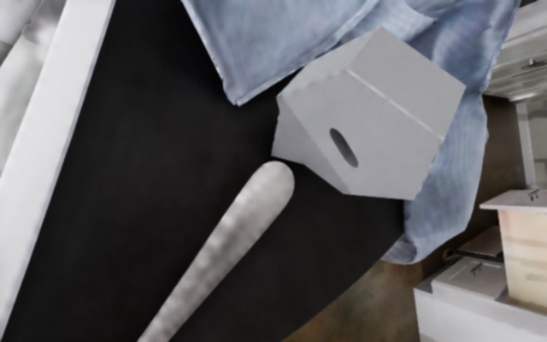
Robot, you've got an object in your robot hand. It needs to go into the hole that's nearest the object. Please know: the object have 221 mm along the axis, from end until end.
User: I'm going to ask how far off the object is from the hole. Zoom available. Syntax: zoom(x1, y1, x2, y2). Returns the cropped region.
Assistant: zoom(160, 62, 440, 342)
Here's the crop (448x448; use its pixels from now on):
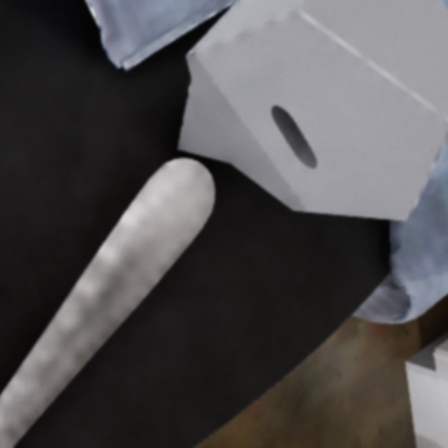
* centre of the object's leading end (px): [205, 168]
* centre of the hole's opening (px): [294, 138]
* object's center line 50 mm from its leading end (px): [81, 328]
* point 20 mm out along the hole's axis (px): [257, 196]
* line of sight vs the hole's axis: 52 degrees
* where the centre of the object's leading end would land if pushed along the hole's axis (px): [234, 129]
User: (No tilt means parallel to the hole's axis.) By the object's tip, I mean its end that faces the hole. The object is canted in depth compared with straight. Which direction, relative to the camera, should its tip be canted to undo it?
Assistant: Away from the camera
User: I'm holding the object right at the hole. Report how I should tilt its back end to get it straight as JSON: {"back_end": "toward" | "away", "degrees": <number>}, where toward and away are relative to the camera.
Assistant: {"back_end": "toward", "degrees": 7}
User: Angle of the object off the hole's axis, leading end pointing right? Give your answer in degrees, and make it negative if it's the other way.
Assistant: +1
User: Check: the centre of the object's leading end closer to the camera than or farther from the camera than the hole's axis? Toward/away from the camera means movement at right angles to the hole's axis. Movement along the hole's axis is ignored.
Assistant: farther
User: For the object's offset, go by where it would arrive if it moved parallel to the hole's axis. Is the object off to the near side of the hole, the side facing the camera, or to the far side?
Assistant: far
